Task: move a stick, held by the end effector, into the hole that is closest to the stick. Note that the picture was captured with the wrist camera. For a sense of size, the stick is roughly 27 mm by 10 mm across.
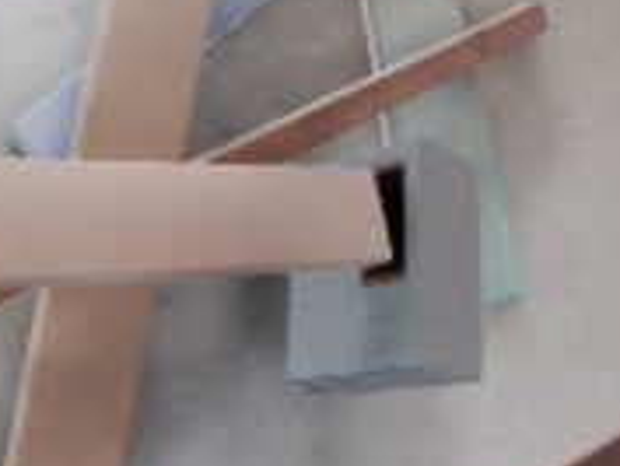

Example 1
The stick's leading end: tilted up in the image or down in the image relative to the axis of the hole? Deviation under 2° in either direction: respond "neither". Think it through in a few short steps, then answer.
Leading end at [370, 218]
50 mm back along its center line: [241, 220]
If it were straight, that would be at [248, 174]
The difference has a component of 46.2 px down in the image
At about 3.94 px/mm, that's 46.2 / 3.94 = 11.7 mm
Its back end leans asin(11.7 / 50) = 14° that way, so its leading end points up in the image
Answer: up
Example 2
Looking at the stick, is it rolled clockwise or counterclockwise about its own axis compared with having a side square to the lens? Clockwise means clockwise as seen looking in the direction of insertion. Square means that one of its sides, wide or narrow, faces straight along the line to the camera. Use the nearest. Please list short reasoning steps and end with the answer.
Across its leading end, its midline runs from [360, 172] to [380, 263]
Square to the camera, that would run from [369, 170] to [370, 265]
So it's rolled about 15° counterclockwise
Answer: counterclockwise
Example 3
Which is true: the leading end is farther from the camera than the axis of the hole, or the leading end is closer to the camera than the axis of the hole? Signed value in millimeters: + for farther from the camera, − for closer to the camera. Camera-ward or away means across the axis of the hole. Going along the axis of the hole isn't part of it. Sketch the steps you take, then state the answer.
Leading end at [370, 218], hole at [383, 223]
Gap along the axis ≈ 13.9 mm
Pushed straight in, it lands at [399, 228]
Its miss has a component of 16.6 px closer to the camera
Scale that way ≈ 2.56 px/mm
Offset = 16.6 / 2.56 = 6.5 mm
Answer: -6.5
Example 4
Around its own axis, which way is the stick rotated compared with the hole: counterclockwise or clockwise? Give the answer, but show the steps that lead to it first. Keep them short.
Across its leading end, its midline runs from [360, 172] to [380, 263]
Matched to the hole, that would run from [363, 171] to [377, 264]
So it's rolled about 5° counterclockwise
Answer: counterclockwise
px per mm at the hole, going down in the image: 3.3
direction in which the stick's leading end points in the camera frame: [0.82, 0.01, 0.58]
